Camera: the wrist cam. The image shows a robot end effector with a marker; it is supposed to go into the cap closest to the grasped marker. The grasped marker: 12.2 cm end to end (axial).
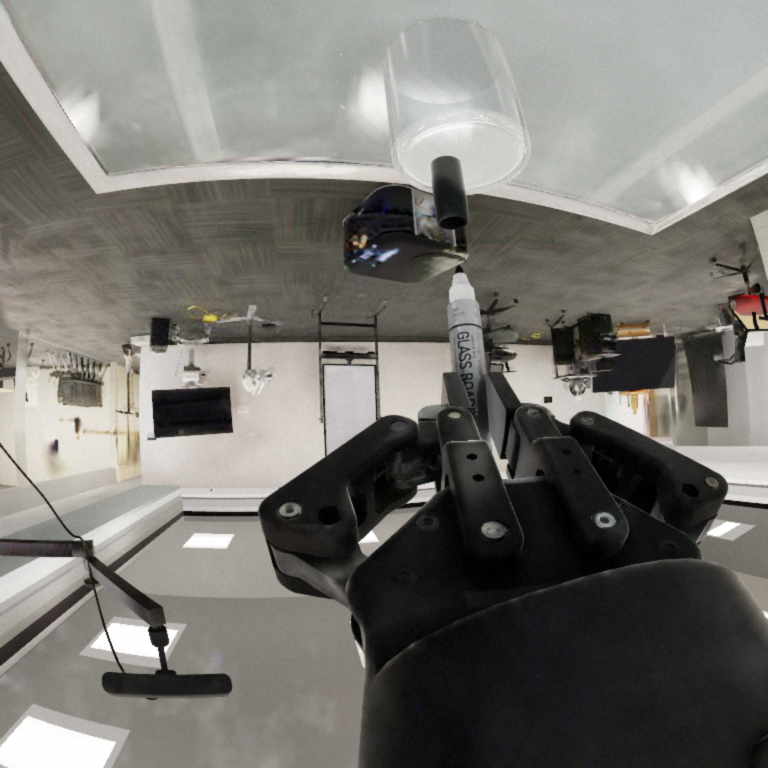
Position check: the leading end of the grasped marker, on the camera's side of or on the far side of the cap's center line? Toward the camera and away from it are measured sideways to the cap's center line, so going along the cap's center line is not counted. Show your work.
Leading end at (458, 265), cap at (453, 222)
Gap along the axis ≈ 20.1 mm
Pushed straight in, it lands at (454, 231)
Its miss has a component of 8.6 px away from the camera
Scale that way ≈ 0.88 px/mm
Offset = 8.6 / 0.88 = 9.8 mm
Answer: Far side
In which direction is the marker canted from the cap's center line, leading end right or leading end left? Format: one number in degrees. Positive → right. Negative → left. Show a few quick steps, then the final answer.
Leading end at (458, 265)
50 mm back along its center line: (467, 356)
If it were straight, that would be at (466, 362)
The difference has a component of 1.4 px right
At about 2.11 px/mm, that's 1.4 / 2.11 = 0.7 mm
Its tail end leans asin(0.7 / 50) = 1° that way, so its leading end points left
Answer: -1
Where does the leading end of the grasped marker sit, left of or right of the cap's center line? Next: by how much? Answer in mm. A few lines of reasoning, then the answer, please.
Leading end at (458, 265), cap at (453, 222)
Gap along the axis ≈ 20.1 mm
Pushed straight in, it lands at (454, 231)
Its miss has a component of 0.7 px right
Scale that way ≈ 1.93 px/mm
Offset = 0.7 / 1.93 = 0.4 mm
Answer: 0.4 mm right
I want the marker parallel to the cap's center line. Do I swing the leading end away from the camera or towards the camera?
Towards
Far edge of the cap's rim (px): (453, 228)
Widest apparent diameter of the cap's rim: 26 px
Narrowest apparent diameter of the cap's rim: 12 px
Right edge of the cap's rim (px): (466, 221)
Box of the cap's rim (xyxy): [439, 216, 466, 228]
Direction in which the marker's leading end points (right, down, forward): [-0.01, -0.95, 0.31]
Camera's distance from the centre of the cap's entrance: 20.4 cm
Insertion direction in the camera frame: [-0.04, -0.99, 0.10]
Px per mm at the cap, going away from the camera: 0.9
